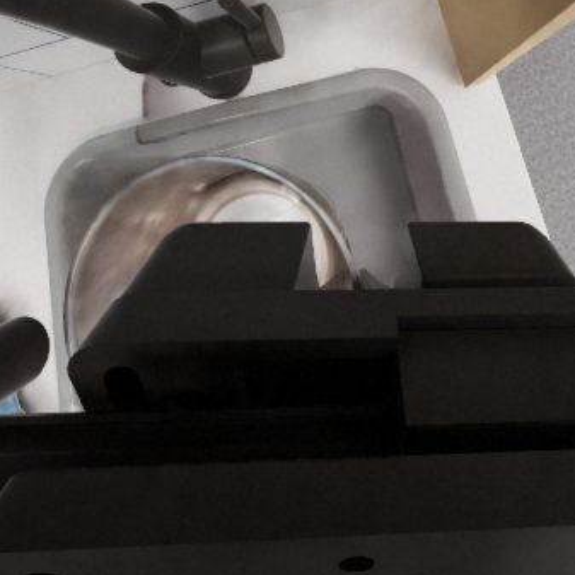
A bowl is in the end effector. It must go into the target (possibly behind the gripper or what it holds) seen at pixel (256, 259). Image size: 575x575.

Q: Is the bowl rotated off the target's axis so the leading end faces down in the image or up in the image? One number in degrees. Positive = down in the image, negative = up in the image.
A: -5

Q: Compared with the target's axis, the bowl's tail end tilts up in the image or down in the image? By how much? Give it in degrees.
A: down, 5°

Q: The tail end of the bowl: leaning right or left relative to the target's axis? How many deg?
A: left, 1°

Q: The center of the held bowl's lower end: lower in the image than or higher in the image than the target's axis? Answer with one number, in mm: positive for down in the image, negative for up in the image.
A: -4.3

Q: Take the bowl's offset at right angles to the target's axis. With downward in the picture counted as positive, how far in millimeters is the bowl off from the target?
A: -4.3 mm

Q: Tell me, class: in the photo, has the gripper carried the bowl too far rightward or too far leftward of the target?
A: It has carried it too far rightward.

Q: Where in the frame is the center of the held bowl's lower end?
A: (261, 256)

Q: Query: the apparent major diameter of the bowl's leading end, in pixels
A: 161 px

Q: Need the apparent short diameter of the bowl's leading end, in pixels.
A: 149 px

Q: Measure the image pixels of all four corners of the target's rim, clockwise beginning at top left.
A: (53, 163), (413, 68), (501, 376), (78, 474)

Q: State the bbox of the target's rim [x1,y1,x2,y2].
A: [53, 68, 501, 474]

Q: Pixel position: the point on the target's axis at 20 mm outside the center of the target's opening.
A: (239, 273)

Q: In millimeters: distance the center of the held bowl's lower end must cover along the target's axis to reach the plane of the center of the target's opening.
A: 8.2 mm

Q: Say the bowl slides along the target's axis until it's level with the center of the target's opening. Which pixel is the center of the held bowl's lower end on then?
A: (266, 251)

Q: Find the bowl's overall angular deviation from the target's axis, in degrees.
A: 5°
